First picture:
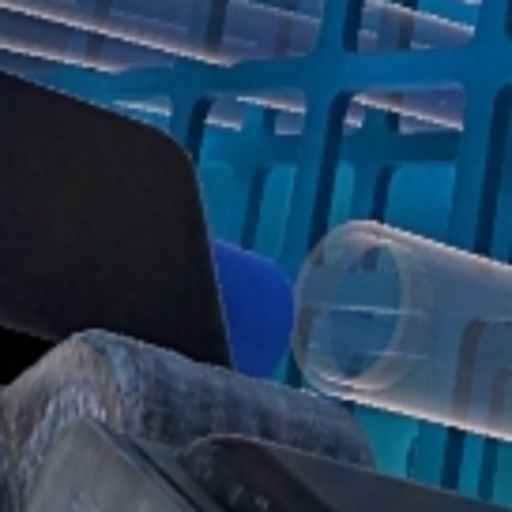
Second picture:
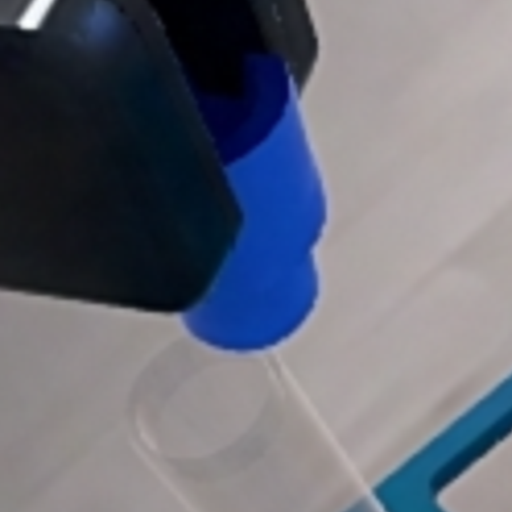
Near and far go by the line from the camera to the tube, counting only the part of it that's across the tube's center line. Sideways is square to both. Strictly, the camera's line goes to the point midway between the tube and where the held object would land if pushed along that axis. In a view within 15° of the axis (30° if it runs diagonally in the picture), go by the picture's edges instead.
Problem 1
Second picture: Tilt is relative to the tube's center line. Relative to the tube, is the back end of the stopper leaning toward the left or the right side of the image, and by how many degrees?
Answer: Toward the right side, 10 degrees
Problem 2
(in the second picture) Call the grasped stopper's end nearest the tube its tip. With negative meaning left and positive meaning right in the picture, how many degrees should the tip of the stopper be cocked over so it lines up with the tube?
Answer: 10°
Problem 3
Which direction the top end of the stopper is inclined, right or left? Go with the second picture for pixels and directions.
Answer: It is inclined to the right.
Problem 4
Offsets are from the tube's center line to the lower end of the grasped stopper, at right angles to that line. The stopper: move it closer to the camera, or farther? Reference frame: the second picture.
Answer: Closer
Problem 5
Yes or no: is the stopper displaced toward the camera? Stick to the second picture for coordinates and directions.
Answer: No
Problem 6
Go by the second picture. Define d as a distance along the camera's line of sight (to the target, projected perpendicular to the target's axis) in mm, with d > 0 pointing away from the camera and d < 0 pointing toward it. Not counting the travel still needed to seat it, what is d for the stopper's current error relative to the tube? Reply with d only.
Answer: 3
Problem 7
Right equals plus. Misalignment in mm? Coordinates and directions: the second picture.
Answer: 7 mm
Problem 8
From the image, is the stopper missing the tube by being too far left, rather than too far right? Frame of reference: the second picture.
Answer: No
